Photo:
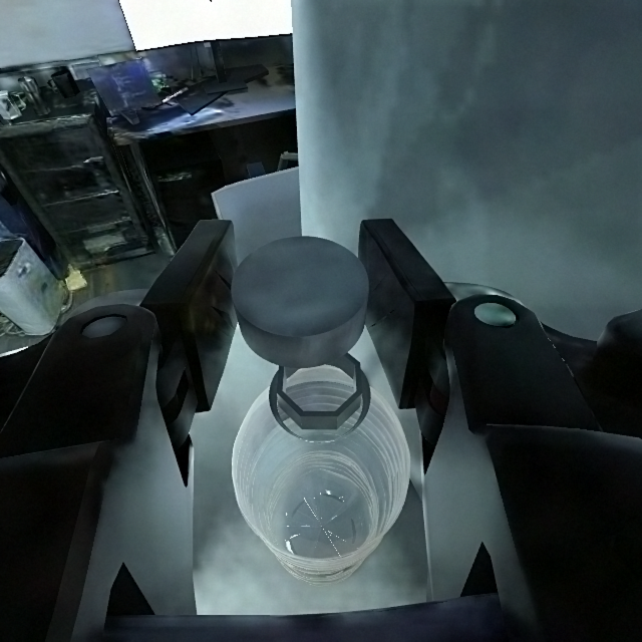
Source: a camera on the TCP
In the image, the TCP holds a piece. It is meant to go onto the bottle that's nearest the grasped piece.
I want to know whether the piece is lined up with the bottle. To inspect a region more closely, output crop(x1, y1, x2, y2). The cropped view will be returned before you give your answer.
crop(170, 200, 440, 470)
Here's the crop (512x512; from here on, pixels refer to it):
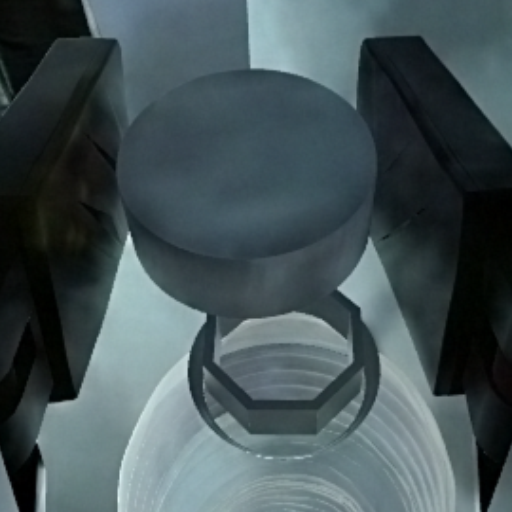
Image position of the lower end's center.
[251, 217]
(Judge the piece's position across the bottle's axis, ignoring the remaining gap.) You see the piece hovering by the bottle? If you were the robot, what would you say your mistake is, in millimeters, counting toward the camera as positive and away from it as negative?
-5 mm
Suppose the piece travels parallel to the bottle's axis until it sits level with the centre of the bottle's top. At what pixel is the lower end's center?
[257, 302]
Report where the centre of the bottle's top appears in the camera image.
[283, 336]
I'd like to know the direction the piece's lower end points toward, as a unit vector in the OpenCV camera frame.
[0.01, 0.61, 0.79]
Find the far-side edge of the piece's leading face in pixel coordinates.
[249, 134]
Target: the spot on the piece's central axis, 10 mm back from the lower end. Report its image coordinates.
[247, 159]
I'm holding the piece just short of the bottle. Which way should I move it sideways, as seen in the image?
Right.
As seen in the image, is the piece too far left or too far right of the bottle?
Too far left
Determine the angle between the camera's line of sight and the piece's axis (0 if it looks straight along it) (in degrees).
39°
